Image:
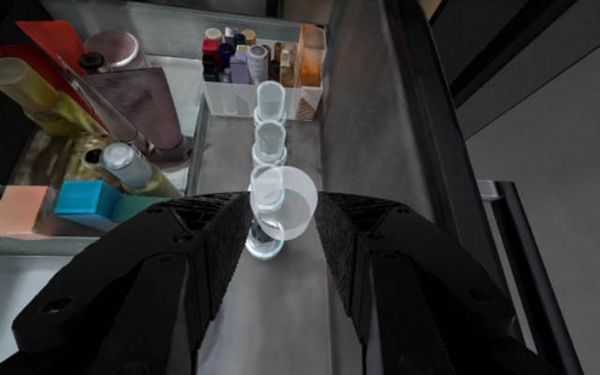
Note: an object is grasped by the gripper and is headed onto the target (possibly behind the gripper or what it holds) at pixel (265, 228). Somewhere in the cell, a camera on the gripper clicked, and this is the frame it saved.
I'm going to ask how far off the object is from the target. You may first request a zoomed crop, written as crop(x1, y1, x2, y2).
crop(230, 180, 330, 280)
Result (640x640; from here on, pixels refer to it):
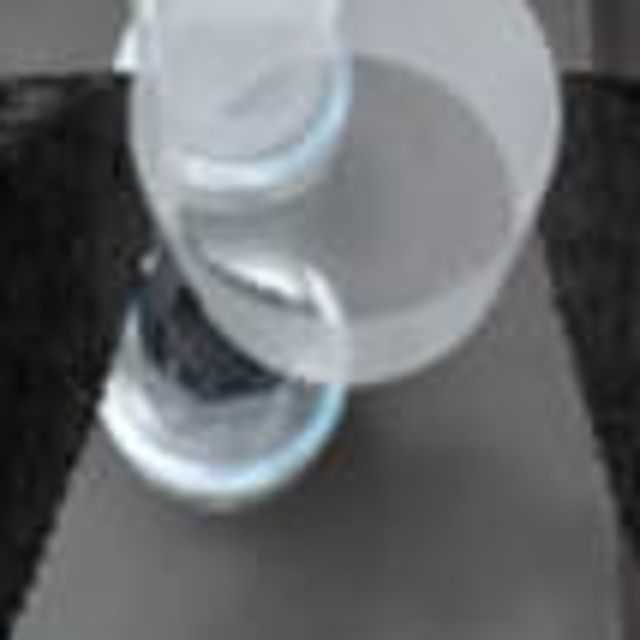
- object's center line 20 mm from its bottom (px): (347, 155)
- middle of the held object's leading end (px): (348, 214)
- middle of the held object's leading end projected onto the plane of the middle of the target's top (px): (304, 358)
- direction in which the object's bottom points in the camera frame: [-0.06, 0.34, 0.94]
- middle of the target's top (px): (225, 310)

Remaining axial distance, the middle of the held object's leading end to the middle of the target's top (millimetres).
Can't tell exactly from nearly end-on: probably 66 to 89 mm. A side view would help.
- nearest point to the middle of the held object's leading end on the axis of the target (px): (231, 144)

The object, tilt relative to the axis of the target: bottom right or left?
right

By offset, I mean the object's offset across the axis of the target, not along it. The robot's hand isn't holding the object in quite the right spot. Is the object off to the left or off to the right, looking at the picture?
It's off to the right.

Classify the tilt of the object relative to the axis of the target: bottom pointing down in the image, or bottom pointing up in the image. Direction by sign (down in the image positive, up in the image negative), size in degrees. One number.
-2

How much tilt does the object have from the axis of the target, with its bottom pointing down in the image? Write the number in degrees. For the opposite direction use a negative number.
-2

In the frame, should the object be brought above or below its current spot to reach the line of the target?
Above

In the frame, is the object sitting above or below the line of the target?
Below
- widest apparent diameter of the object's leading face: 337 px
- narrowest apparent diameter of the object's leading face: 327 px
